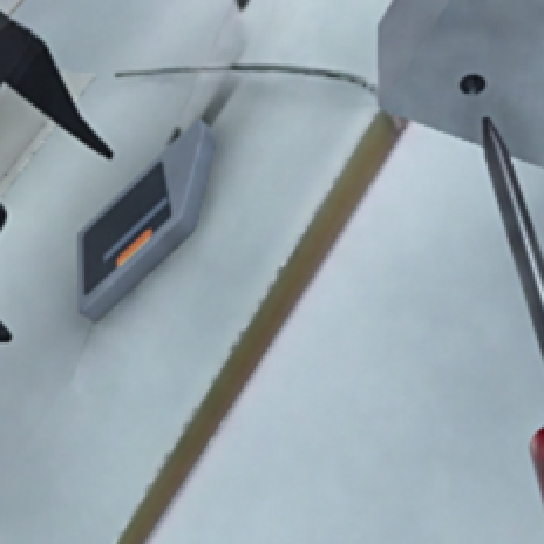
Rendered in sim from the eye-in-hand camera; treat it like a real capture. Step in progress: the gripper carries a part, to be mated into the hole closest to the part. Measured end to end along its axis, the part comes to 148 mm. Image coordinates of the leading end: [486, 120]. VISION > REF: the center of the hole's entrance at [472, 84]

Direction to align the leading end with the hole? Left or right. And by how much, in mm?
left, 1.4 mm
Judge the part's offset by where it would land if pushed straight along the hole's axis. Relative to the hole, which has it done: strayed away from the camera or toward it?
away
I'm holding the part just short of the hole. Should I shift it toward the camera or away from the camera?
I should shift it toward the camera.
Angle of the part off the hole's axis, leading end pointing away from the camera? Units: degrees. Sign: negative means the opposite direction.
4
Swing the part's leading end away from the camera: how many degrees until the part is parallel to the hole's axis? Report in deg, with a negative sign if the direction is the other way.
-4
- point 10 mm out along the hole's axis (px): [478, 115]
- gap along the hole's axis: 2.2 mm
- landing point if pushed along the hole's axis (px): [484, 113]
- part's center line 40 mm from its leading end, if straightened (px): [515, 269]
